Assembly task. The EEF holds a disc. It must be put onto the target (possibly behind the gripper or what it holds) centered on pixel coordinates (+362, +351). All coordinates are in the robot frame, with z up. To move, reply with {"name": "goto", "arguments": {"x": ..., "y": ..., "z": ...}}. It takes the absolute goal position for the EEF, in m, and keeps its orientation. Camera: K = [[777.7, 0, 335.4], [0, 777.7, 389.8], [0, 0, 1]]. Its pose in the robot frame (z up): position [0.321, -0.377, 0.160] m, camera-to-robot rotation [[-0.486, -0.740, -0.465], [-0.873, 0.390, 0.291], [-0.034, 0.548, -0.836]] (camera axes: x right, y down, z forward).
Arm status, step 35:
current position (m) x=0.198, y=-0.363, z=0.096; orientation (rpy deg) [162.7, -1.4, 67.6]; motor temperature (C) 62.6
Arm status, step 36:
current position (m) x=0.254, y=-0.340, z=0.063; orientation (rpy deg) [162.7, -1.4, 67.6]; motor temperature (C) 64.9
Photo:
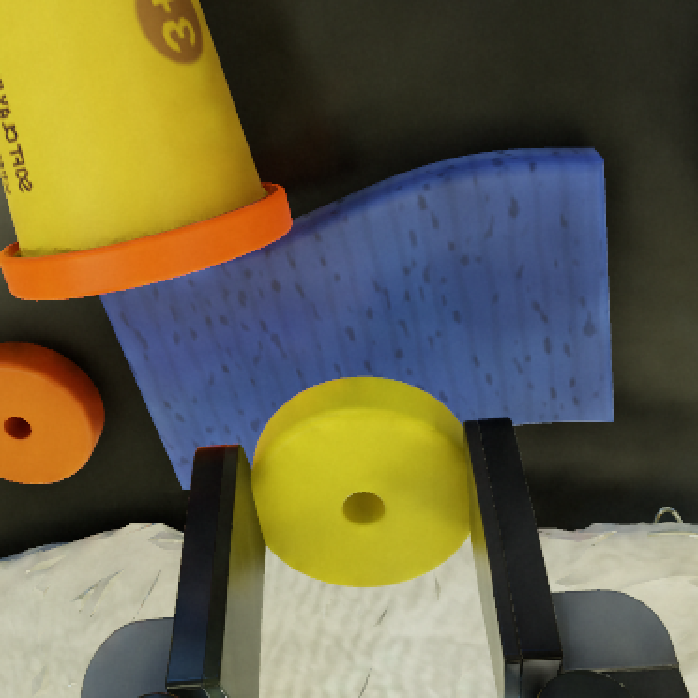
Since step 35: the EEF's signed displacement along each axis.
x=0.056, y=0.023, z=-0.033

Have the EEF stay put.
{"name": "goto", "arguments": {"x": 0.254, "y": -0.340, "z": 0.063}}
